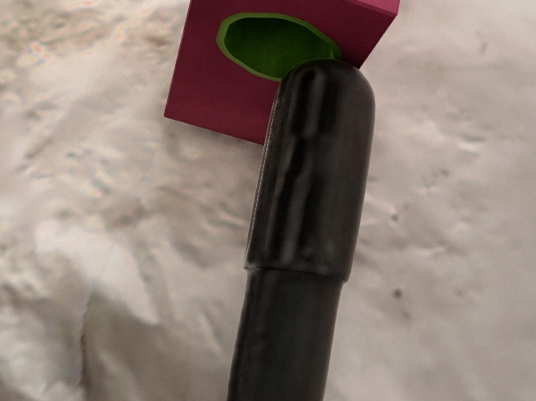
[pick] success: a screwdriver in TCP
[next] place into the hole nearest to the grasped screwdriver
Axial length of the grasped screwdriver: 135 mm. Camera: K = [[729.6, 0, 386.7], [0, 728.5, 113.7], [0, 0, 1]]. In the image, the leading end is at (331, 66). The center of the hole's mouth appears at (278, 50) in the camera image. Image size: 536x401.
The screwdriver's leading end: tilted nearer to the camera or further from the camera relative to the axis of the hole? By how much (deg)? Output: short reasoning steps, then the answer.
If it were straight, the screwdriver would be seen about 59° from end-on
It's seen about 68° from end-on
Its tail end leans 68 - 59 = 9° further from the camera, so its leading end points nearer to the camera
Answer: 9° nearer

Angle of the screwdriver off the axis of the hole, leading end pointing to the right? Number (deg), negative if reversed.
-3

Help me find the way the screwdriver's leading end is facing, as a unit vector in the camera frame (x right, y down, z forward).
[0.12, -0.94, 0.33]

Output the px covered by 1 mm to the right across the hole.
5.0

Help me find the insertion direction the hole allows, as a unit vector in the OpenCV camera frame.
[0.14, -0.87, 0.48]

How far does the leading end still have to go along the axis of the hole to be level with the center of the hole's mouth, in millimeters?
1.4 mm

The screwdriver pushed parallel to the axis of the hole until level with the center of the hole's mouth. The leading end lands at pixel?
(332, 60)

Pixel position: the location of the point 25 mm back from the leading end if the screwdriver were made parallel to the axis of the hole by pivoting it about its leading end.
(307, 178)
